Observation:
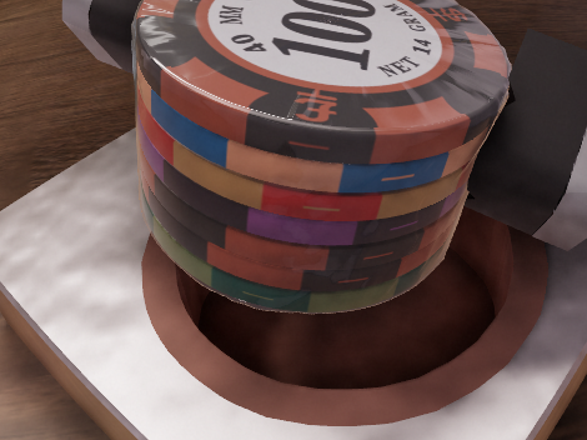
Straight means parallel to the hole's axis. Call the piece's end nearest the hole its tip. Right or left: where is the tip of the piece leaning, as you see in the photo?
left
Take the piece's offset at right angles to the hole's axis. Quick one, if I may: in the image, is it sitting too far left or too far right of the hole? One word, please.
left
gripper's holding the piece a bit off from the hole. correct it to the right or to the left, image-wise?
to the right
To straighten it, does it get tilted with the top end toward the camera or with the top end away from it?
Top away
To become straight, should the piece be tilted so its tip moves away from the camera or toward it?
It should be tilted so its tip moves toward the camera.
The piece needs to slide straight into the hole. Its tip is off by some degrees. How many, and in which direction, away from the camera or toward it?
2 degrees, away from the camera.
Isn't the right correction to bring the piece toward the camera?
Yes
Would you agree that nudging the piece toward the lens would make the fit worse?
No
